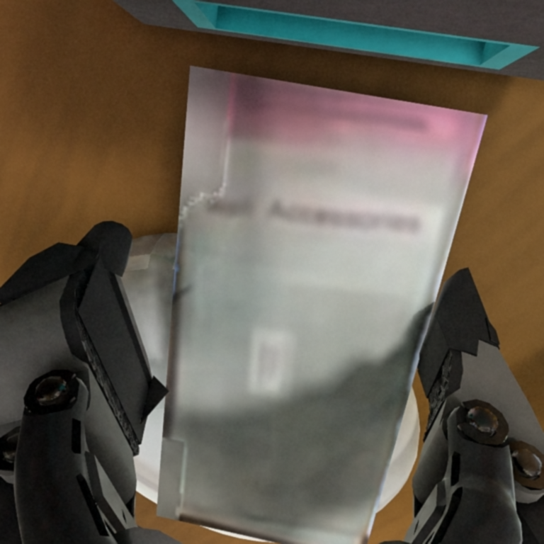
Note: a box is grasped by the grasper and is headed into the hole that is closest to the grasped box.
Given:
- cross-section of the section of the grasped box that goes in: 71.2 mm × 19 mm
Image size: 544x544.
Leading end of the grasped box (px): [334, 94]
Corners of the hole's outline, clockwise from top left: [194, 2], [510, 45], [479, 65], [215, 28]
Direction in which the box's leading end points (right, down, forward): [0.16, -0.94, -0.30]
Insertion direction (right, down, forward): [0.16, -0.95, -0.26]
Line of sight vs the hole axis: 75°
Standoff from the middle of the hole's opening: 14 mm
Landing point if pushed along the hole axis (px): [345, 36]
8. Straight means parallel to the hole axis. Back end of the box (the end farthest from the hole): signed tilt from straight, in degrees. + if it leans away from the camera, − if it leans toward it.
2°
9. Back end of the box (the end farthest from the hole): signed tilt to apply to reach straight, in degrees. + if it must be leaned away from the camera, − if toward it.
-2°
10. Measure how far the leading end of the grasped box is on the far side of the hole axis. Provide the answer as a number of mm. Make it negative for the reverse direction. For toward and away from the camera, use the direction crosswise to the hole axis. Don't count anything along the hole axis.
0
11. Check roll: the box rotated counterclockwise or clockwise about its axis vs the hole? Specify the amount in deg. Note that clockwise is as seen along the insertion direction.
Clockwise, 1°
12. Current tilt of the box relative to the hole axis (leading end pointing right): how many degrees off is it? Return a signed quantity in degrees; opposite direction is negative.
1
